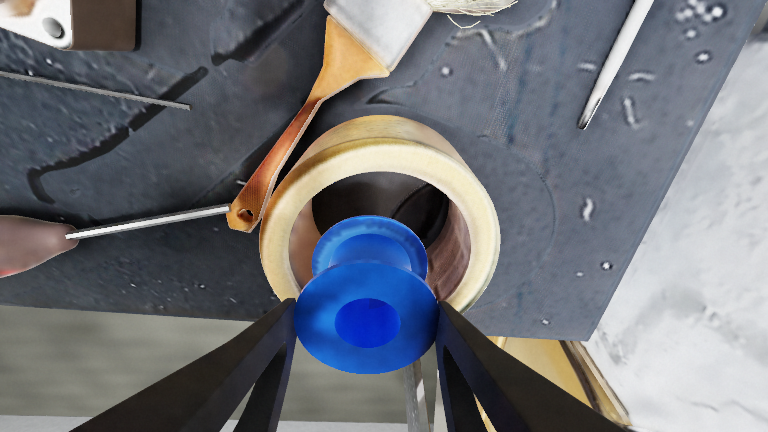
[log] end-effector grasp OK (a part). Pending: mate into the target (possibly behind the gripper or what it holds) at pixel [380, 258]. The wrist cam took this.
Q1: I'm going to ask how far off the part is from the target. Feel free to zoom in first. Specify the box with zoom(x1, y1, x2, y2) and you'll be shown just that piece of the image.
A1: zoom(160, 30, 520, 390)
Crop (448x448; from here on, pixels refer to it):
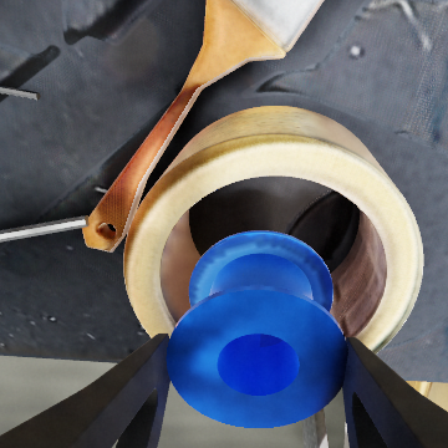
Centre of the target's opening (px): (274, 284)
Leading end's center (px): (261, 294)
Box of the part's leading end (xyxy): [189, 230, 332, 349]
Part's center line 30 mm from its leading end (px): (259, 355)
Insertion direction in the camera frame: [0.00, -0.45, 0.89]
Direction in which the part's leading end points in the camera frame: [-0.02, -0.44, 0.90]
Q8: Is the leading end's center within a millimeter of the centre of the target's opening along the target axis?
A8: Yes
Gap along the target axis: 1 mm
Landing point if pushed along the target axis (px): (261, 292)
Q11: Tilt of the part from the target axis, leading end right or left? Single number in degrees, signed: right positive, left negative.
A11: -1
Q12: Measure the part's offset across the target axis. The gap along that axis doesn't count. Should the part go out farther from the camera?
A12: No
